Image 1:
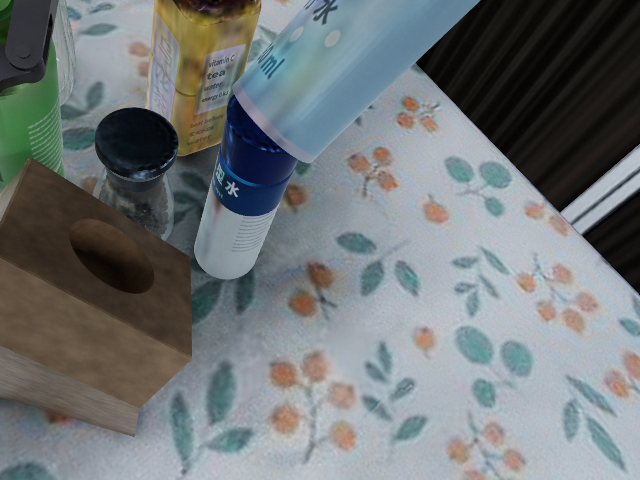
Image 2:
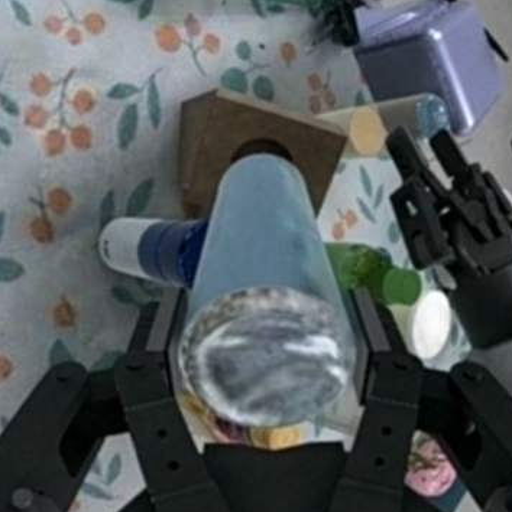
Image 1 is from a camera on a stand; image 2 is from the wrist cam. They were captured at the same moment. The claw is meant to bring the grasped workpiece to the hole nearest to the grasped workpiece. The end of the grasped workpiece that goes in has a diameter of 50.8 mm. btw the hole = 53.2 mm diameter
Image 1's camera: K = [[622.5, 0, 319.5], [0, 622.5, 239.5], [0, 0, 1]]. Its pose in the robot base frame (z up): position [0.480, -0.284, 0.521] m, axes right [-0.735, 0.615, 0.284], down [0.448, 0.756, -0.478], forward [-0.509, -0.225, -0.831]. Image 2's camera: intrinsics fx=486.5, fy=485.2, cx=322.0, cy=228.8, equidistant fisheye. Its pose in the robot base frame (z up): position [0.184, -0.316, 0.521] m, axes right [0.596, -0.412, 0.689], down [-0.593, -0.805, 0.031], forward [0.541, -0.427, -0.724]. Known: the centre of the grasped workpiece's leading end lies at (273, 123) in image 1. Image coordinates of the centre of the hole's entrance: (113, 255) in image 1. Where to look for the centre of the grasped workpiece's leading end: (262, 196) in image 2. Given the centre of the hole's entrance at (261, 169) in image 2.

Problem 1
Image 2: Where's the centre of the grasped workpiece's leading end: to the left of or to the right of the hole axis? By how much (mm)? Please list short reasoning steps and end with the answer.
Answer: Leading end at (262, 196), hole at (261, 169)
Gap along the axis ≈ 117.7 mm
Pushed straight in, it lands at (260, 145)
Its miss has a component of 0.1 px left
Scale that way ≈ 1.24 px/mm
Offset = 0.1 / 1.24 = 0.1 mm
Final answer: Left, 0.1 mm

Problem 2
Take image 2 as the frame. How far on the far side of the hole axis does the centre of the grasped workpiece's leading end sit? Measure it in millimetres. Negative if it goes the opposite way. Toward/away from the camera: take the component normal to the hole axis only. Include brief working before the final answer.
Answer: Image 2: leading end at (262, 196), hole at (261, 169)
Image 1: leading end at (273, 123), hole at (113, 255)
Let g be the gap along the axis, d the offset away from image 2's camera, and s the offset to the right in image 2
s ≈ 0.0 mm
In image 2 it looks 15.6 mm out along the axis: 0.3 g + 0.95 d = 15.6
In image 1 it looks 92.8 mm out along the axis: 0.86 g + 0.4 d - 0.32 s = 92.8
Solving: g = 117.5 mm, d = -20.7 mm
Final answer: -20.7
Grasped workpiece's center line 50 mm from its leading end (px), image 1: (349, 44)
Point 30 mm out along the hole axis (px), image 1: (147, 218)
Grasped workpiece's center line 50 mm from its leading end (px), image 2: (263, 233)
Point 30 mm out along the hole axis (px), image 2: (261, 181)
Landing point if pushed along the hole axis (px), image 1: (121, 283)

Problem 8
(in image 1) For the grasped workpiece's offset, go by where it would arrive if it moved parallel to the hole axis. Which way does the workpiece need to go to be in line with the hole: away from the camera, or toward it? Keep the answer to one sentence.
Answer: It needs to go away from the camera.

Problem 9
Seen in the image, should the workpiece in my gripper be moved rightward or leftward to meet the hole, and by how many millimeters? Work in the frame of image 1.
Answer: Leftward, 13.0 mm

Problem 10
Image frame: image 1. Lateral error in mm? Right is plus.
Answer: 13.0 mm
